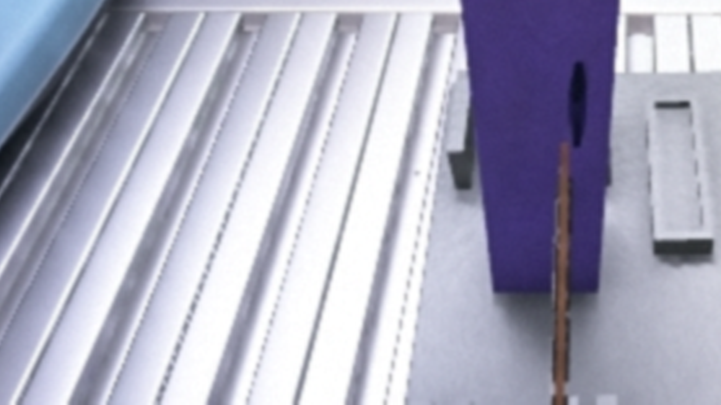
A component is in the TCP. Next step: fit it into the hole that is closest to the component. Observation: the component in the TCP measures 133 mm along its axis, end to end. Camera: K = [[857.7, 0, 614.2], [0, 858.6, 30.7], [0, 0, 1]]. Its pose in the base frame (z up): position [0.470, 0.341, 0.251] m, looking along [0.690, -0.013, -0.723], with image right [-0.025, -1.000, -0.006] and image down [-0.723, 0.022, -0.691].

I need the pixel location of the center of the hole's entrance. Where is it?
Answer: (577, 107)

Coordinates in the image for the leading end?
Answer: (565, 161)

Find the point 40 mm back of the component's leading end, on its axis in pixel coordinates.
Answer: (560, 364)

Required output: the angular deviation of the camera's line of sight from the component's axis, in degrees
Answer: 76 degrees

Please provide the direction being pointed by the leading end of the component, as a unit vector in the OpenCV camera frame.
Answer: [0.00, -0.92, 0.39]

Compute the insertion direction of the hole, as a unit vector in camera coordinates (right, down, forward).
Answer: [-0.02, -0.72, 0.69]

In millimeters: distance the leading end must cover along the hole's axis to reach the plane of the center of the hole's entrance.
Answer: 17 mm

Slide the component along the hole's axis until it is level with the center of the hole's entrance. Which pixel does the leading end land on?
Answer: (566, 99)

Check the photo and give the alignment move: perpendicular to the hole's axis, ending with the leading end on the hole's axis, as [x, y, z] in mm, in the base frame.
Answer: [0.0, -2.4, -2.9]

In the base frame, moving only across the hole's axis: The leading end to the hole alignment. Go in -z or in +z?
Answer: -z

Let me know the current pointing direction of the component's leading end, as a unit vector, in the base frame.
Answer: [0.94, -0.02, 0.35]

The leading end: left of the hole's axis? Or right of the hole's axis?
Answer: Left

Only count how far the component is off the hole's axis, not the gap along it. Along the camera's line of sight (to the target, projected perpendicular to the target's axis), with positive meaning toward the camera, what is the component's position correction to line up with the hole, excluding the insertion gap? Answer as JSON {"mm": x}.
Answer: {"mm": -3}

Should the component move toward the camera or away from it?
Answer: away

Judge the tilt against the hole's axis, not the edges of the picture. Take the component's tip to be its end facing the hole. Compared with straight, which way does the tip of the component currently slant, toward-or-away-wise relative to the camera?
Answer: Toward the camera
